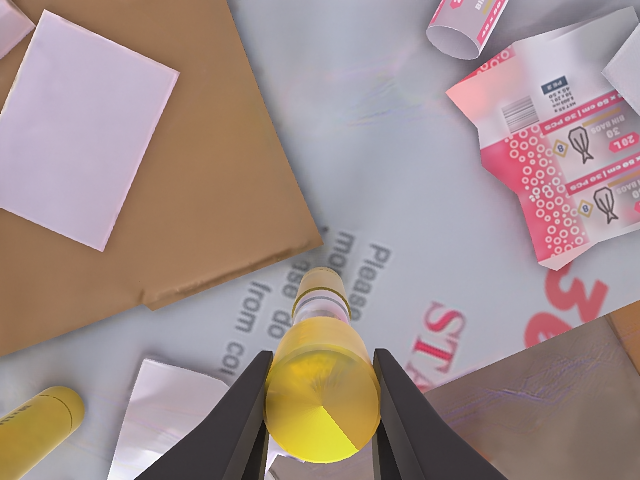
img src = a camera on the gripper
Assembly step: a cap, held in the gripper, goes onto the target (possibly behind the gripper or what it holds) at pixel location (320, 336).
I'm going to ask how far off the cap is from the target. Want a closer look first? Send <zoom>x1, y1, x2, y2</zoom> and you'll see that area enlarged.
<zoom>240, 270, 400, 430</zoom>
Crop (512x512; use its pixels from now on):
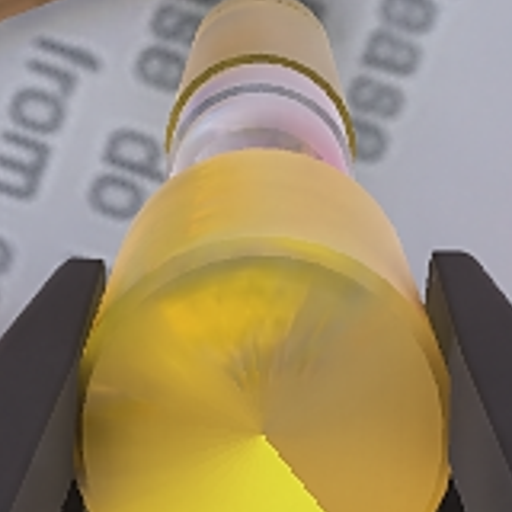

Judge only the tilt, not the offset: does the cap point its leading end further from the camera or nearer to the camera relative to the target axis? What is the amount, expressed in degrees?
further, 1 degree

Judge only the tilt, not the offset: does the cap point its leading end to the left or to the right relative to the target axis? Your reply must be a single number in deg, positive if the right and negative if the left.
0

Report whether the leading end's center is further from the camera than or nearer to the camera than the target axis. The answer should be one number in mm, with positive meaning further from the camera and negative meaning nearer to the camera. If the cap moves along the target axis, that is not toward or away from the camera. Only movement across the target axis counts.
-2

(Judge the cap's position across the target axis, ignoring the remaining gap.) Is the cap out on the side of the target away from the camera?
No

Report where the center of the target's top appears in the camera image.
(259, 211)

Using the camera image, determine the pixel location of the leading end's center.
(261, 296)

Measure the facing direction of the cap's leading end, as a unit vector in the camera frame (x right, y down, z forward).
[0.00, -0.03, 1.00]

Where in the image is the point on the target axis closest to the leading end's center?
(257, 314)

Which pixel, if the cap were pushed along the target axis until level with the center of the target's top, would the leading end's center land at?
(262, 197)
